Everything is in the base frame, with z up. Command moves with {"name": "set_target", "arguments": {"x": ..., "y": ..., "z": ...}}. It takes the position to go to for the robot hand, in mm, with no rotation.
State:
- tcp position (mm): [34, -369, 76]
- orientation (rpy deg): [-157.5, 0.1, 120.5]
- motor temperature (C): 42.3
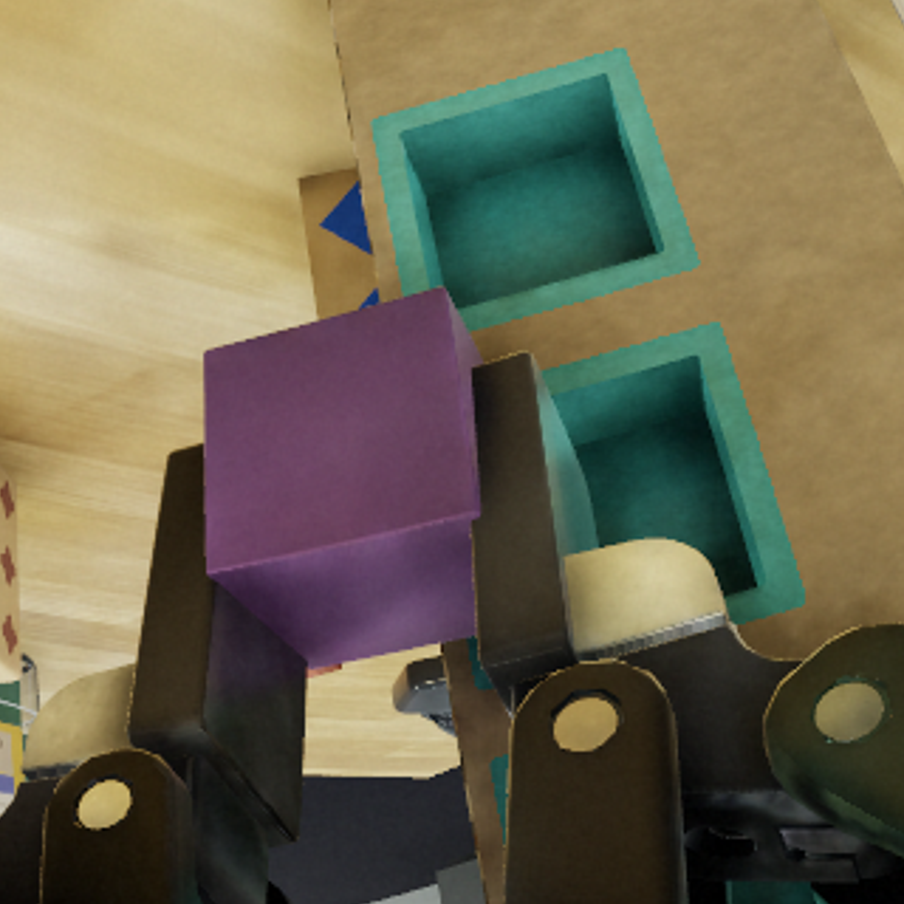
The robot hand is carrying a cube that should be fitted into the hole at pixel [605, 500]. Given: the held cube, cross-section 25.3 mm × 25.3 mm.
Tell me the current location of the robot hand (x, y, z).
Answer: [34, -369, 76]
